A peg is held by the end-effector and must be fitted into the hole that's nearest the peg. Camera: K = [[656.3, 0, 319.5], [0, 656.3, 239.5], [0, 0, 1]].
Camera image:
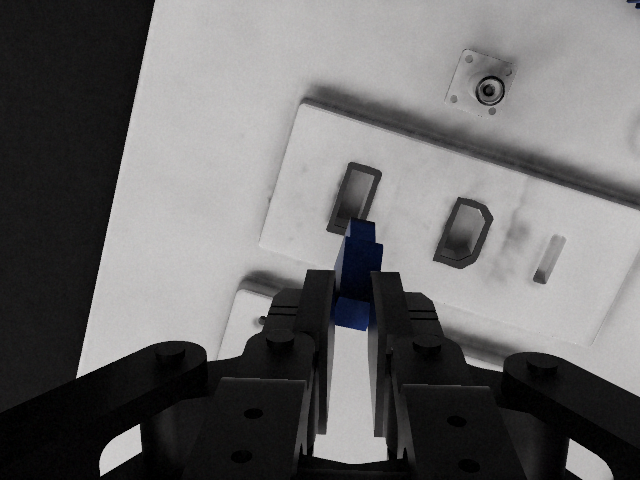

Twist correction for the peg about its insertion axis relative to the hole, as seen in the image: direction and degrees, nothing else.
clockwise 3°

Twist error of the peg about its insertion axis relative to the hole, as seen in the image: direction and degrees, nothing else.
counterclockwise 3°

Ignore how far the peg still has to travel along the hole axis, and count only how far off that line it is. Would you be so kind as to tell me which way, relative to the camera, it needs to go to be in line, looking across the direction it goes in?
Toward the camera

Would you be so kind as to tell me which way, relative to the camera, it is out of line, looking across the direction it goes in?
Away from the camera

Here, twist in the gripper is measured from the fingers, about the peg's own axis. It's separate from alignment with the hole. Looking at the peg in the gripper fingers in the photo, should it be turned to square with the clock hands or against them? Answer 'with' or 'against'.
against

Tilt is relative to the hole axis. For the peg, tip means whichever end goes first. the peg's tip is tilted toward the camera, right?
yes
